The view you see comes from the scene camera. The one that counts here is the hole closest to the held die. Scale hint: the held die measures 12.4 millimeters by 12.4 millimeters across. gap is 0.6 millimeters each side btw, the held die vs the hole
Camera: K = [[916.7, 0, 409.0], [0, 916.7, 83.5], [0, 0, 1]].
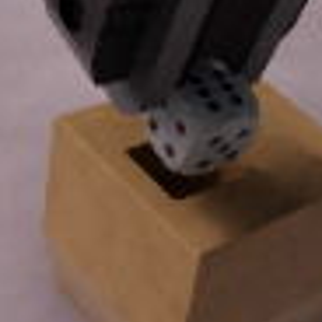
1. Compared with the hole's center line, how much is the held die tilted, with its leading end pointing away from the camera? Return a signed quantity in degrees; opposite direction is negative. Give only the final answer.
11
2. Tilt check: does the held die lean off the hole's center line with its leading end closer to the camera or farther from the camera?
farther
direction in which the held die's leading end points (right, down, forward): [-0.45, 0.66, 0.60]
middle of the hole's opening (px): [186, 162]
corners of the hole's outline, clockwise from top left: [122, 150], [194, 127], [247, 173], [176, 201]
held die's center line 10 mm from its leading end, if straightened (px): [199, 89]
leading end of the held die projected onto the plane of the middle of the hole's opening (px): [185, 161]
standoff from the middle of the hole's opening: 3.5 mm
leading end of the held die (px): [189, 143]
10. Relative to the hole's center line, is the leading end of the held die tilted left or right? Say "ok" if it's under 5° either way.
left
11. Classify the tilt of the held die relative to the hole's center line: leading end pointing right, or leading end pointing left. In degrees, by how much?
left, 10°
